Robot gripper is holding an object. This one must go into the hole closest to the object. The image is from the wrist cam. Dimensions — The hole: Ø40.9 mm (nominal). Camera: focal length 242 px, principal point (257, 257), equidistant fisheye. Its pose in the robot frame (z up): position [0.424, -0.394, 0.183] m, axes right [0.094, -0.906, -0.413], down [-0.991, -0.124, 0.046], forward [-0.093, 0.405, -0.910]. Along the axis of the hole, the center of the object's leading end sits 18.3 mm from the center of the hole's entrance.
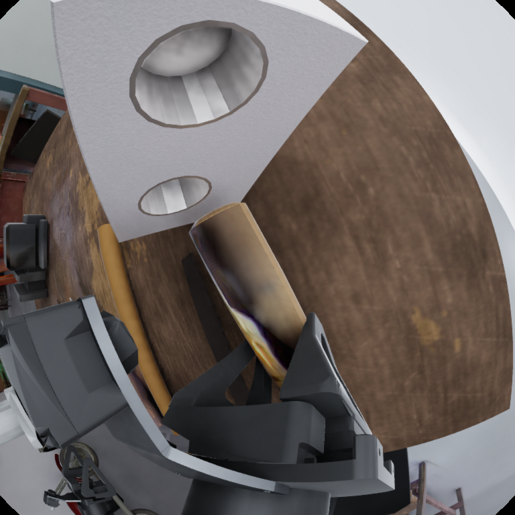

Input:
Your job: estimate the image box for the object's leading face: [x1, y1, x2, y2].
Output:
[190, 199, 238, 226]
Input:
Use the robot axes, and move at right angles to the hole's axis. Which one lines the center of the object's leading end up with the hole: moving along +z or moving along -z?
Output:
+z
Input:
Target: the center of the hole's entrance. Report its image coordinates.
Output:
(175, 197)
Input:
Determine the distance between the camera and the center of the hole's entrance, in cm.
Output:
14.4 cm
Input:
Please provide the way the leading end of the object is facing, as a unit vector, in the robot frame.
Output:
[0.84, 0.48, 0.25]
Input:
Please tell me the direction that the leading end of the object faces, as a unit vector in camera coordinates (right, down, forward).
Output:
[-0.46, -0.88, -0.11]
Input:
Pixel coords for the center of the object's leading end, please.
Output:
(214, 213)
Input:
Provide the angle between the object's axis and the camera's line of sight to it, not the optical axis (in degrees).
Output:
82
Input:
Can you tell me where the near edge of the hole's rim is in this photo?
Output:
(167, 181)
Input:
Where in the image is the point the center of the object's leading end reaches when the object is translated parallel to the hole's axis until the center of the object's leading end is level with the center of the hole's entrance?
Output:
(205, 185)
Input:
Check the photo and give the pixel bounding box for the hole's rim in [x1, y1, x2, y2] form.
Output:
[140, 177, 208, 214]
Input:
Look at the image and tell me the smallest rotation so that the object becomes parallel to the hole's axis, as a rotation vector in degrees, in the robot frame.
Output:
[-7, 13, -1]
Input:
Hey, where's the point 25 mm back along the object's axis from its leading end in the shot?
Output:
(235, 253)
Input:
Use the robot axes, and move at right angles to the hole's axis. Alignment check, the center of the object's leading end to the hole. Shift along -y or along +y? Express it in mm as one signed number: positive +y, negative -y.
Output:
15.0
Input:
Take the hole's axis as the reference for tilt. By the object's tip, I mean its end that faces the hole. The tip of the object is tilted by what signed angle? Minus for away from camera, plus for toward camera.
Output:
+11°
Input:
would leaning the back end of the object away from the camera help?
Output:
no
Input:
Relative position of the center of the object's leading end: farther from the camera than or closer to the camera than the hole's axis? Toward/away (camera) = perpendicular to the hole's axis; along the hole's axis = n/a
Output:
closer
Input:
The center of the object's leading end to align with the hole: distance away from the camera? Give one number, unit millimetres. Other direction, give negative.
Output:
3.3
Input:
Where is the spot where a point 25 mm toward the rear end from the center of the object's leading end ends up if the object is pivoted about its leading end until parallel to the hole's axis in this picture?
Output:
(229, 255)
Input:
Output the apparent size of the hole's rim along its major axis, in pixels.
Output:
70
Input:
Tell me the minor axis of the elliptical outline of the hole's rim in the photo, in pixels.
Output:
31
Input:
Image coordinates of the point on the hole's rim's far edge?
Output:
(181, 210)
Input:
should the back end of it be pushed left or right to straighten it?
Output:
left
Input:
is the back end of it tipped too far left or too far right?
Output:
right
